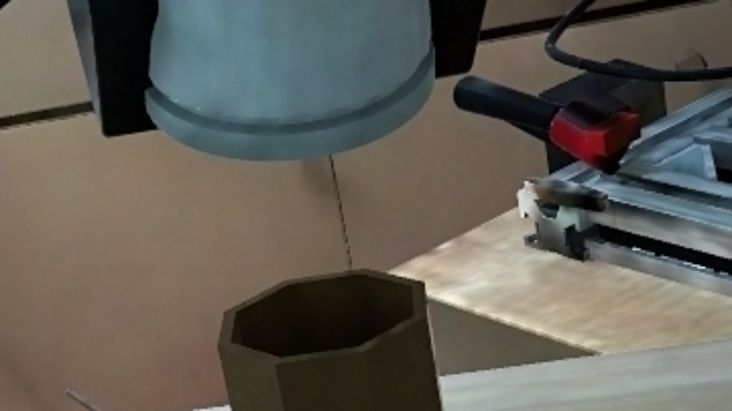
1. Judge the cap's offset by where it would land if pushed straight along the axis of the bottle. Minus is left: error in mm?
1 mm
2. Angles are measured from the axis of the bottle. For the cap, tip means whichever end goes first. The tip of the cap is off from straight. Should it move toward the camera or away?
toward
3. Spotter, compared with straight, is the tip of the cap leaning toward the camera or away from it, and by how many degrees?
Away from the camera, 14°
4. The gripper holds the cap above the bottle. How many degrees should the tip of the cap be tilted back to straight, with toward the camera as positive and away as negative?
+14°
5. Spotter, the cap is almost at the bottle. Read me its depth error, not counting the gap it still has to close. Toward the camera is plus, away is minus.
+2 mm
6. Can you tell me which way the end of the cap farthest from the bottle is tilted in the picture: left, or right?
Right
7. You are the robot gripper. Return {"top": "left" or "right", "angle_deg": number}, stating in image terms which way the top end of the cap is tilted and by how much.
{"top": "right", "angle_deg": 6}
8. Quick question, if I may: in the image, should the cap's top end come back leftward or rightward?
It should come back 6° leftward.
